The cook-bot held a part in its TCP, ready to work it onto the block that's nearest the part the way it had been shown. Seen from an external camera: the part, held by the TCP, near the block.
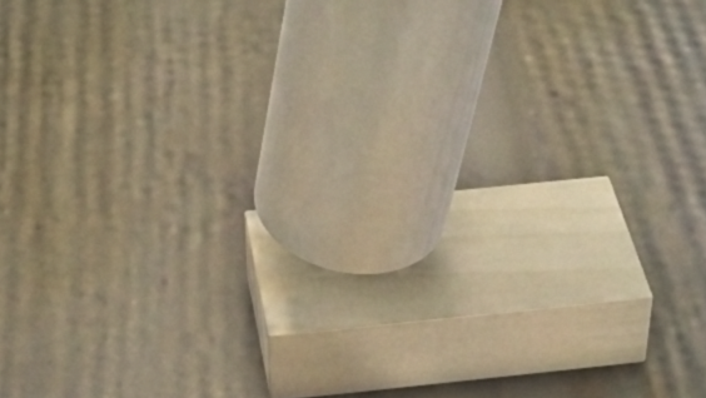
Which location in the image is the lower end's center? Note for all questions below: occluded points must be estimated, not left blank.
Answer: (350, 205)

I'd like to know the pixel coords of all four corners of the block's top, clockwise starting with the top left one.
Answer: (243, 209), (609, 174), (654, 297), (266, 337)

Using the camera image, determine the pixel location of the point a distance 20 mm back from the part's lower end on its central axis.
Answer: (371, 107)

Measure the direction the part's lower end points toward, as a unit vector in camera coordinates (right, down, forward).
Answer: [-0.16, 0.70, 0.70]

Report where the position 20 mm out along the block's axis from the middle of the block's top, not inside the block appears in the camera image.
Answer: (449, 153)

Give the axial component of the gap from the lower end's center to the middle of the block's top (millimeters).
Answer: 11.4

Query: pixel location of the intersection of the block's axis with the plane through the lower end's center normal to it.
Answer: (447, 197)

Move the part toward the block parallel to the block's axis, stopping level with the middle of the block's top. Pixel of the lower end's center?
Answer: (350, 260)

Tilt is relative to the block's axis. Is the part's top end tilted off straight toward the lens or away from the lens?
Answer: Toward the lens, 2 degrees.

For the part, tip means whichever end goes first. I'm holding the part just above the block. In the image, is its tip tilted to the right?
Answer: No

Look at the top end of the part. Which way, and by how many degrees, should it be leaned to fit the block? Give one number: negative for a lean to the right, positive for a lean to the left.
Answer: +9°

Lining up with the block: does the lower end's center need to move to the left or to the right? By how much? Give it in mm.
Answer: 14.9 mm right

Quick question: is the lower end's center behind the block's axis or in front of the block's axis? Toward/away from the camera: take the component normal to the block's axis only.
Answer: in front

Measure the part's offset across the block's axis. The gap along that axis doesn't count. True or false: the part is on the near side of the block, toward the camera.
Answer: True
